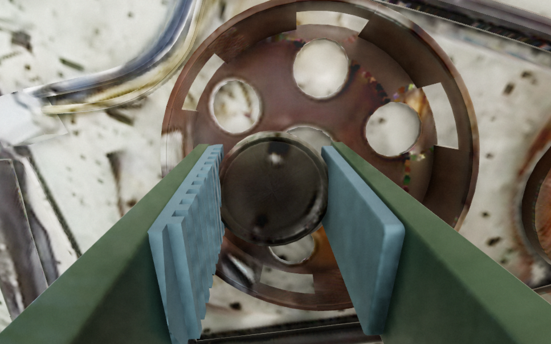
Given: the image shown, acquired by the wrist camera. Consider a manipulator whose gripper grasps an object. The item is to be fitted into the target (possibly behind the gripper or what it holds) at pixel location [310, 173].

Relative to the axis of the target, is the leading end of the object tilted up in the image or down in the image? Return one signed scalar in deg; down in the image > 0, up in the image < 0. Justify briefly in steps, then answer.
Leading end at (271, 183)
10 mm back along its center line: (272, 192)
If it were straight, that would be at (267, 191)
The difference has a component of 0.8 px down in the image
At about 3.49 px/mm, that's 0.8 / 3.49 = 0.2 mm
Its back end leans asin(0.2 / 10) = 1° that way, so its leading end points up in the image
Answer: -1
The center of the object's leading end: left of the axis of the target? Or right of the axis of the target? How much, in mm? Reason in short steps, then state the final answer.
Leading end at (271, 183), target at (310, 173)
Gap along the axis ≈ 2.5 mm
Pushed straight in, it lands at (272, 181)
Its miss has a component of 38.5 px left
Scale that way ≈ 3.15 px/mm
Offset = 38.5 / 3.15 = 12.2 mm
Answer: Left, 12.2 mm
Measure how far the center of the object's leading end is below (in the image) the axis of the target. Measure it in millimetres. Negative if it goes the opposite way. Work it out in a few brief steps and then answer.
Leading end at (271, 183), target at (310, 173)
Gap along the axis ≈ 2.5 mm
Pushed straight in, it lands at (272, 181)
Its miss has a component of 9.0 px down in the image
Scale that way ≈ 3.07 px/mm
Offset = 9.0 / 3.07 = 2.9 mm
Answer: +2.9
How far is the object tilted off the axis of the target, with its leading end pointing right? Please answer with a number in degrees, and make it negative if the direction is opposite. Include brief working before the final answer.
Leading end at (271, 183)
10 mm back along its center line: (272, 192)
If it were straight, that would be at (267, 191)
The difference has a component of 4.8 px right
At about 3.6 px/mm, that's 4.8 / 3.6 = 1.3 mm
Its back end leans asin(1.3 / 10) = 7° that way, so its leading end points left
Answer: -7
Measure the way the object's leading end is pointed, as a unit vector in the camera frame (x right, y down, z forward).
[-0.04, -0.25, 0.97]
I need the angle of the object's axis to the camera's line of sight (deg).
15°
